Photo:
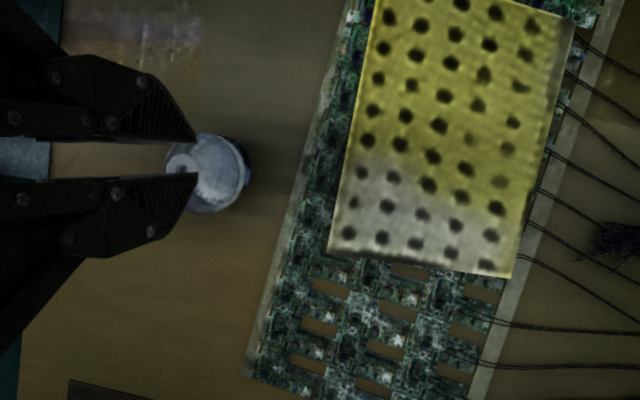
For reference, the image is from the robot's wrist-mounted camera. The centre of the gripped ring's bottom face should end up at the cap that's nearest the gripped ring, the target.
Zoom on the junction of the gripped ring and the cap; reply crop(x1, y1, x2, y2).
crop(130, 80, 300, 250)
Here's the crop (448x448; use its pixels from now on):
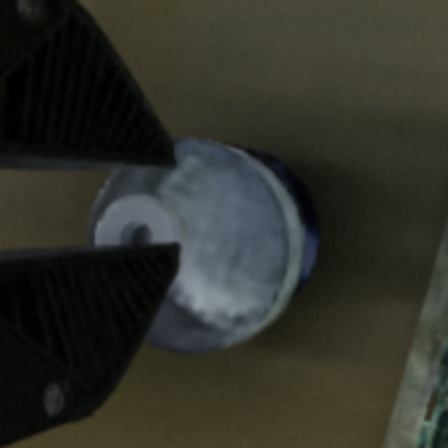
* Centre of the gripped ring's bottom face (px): (146, 240)
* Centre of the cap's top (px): (184, 246)
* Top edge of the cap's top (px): (184, 137)
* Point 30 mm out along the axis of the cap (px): (112, 246)
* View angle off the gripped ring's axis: 22°
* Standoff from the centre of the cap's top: 31.5 mm
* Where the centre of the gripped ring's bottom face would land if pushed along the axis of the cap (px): (218, 242)
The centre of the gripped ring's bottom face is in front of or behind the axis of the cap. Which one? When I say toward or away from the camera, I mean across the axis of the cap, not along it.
In front
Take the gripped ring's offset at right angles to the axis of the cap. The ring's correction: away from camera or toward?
Away from the camera.
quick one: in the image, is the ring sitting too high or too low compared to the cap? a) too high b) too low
a
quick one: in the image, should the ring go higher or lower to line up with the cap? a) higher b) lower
b
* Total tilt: 8°
